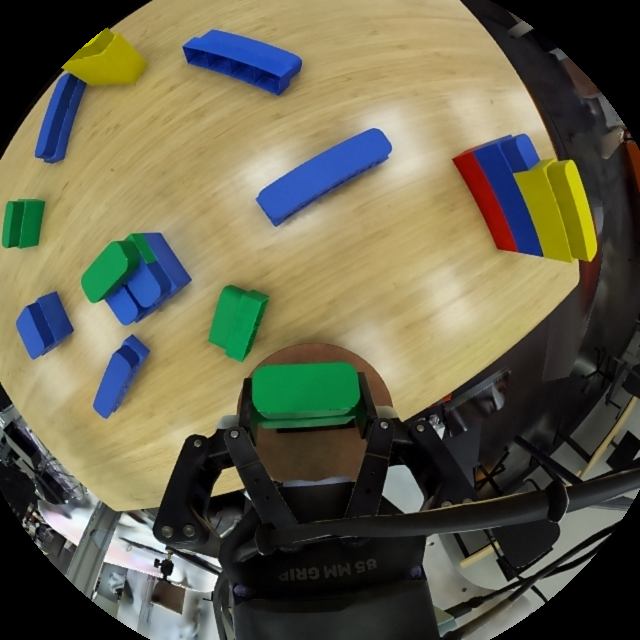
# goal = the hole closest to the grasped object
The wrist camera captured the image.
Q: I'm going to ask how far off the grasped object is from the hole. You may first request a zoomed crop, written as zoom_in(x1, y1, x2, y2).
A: zoom_in(210, 280, 420, 490)
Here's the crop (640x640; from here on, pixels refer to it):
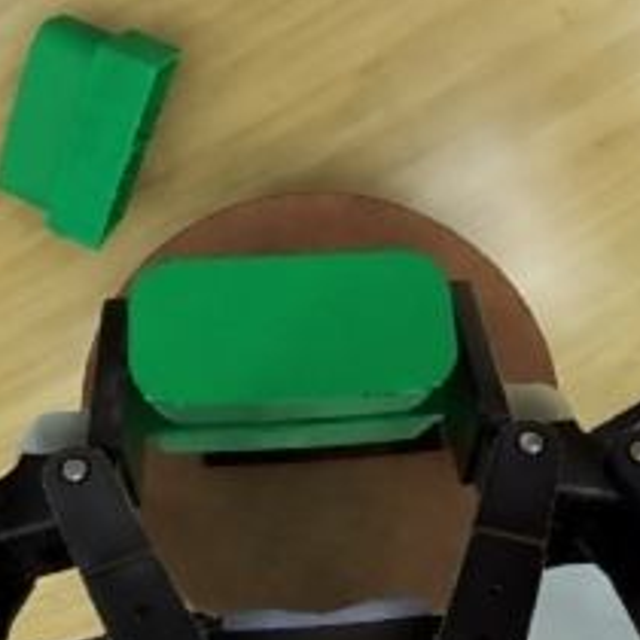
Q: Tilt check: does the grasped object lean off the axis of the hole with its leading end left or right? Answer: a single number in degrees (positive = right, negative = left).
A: -1
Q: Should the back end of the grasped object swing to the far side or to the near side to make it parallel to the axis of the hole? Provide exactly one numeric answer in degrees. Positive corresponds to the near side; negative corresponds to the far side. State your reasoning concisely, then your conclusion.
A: If it were straight, the grasped object would be seen about 17° from end-on
It's seen about 11° from end-on
Its back end leans 17 - 11 = 6° to the near side, so its leading end points to the far side
Final answer: -6
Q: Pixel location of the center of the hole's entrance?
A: (324, 397)
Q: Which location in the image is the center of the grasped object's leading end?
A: (286, 387)
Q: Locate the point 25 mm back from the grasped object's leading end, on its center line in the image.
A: (288, 366)
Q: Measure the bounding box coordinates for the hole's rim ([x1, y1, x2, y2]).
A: [195, 328, 458, 467]
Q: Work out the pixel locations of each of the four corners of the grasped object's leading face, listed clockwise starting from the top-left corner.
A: (161, 333), (402, 321), (416, 437), (163, 452)
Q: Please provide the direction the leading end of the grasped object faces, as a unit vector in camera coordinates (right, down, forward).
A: [-0.08, 0.52, 0.85]
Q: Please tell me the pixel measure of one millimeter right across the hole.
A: 3.9
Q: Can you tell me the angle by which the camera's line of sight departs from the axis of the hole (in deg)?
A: 17
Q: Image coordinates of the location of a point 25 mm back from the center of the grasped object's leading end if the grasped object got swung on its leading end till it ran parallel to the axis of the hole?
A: (287, 354)
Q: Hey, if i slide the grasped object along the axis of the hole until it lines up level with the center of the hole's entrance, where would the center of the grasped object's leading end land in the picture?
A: (286, 394)
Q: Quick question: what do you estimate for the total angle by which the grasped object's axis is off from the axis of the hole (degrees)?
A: 6
